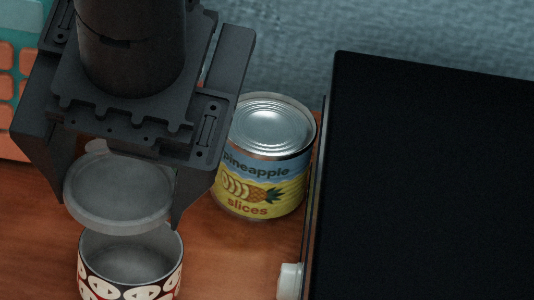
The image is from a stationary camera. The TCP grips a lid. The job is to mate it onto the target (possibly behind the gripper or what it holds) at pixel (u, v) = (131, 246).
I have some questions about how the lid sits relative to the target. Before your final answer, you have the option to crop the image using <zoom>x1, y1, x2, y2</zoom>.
<zoom>0, 30, 270, 300</zoom>
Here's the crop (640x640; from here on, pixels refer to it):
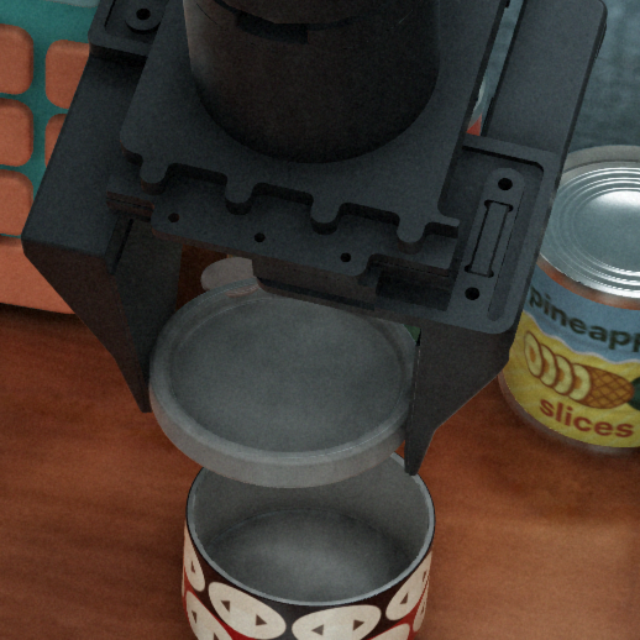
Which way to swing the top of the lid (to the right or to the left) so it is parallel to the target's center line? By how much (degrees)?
right, 0.8°
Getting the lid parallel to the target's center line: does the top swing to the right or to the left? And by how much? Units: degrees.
right, 0.8°
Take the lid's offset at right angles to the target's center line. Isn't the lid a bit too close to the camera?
No
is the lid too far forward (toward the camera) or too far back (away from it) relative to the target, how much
too far back, 10.3 mm
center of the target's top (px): [311, 513]
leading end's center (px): [285, 392]
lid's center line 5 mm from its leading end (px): [286, 377]
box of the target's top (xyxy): [185, 423, 436, 607]
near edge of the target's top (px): [304, 607]
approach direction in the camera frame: [-0.12, 0.73, 0.67]
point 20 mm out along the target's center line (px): [316, 457]
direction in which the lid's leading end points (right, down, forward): [-0.11, 0.74, 0.67]
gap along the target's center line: 0.0317 m
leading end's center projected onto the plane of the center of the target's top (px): [279, 480]
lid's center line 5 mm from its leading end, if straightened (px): [286, 377]
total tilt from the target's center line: 1.0°
